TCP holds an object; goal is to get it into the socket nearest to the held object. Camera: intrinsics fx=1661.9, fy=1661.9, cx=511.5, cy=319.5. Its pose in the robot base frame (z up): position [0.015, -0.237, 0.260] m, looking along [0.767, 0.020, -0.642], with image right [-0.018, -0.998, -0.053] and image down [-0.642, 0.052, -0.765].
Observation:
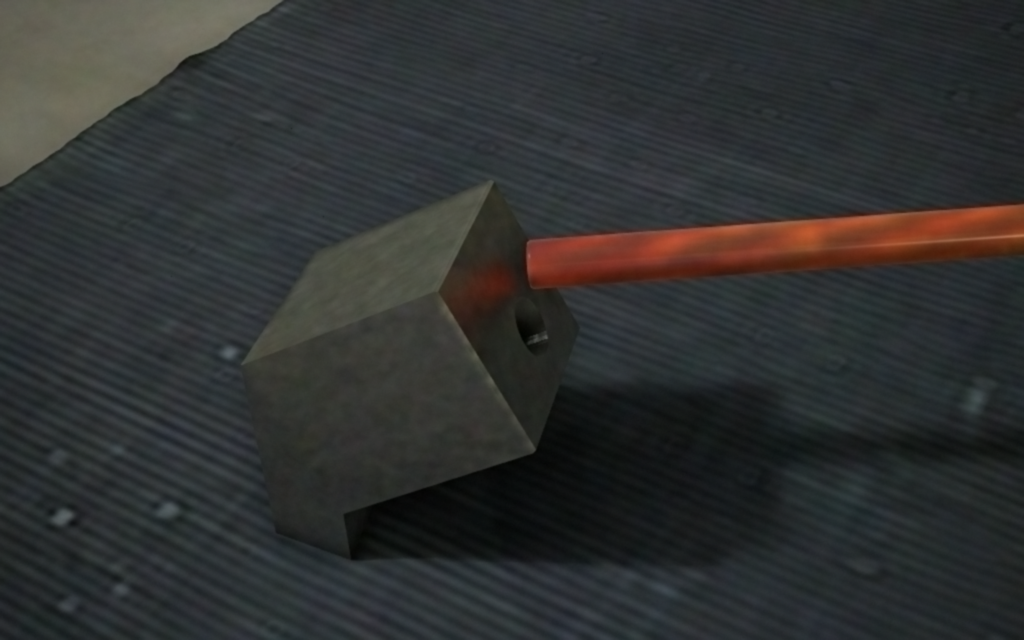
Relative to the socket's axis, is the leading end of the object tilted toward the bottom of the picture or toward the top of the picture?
Up

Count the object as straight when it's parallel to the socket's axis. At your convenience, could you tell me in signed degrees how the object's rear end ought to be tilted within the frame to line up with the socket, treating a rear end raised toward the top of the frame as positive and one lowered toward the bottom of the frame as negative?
+16°

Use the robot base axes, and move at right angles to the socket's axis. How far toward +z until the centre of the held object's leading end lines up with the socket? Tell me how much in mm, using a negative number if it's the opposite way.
-7.8

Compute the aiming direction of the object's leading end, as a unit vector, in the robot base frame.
[0.08, 0.99, -0.08]

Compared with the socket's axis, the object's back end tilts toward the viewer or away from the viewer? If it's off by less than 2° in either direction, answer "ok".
Away

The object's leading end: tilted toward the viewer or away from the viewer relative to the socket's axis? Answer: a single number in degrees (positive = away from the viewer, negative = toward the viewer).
-18

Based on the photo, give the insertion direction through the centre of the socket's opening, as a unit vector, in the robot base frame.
[0.15, 0.87, -0.47]

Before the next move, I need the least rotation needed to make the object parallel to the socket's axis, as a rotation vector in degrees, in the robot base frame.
[-23, 1, -5]

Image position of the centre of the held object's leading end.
(529, 264)

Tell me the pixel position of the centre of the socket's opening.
(531, 326)

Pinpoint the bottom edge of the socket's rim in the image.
(542, 356)

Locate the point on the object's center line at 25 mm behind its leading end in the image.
(671, 254)

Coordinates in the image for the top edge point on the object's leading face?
(527, 240)

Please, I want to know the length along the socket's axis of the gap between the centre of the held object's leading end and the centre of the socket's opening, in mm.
3.9

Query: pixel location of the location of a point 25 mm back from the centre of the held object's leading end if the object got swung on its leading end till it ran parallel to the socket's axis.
(655, 217)

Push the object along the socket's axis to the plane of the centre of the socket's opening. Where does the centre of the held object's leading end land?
(510, 271)
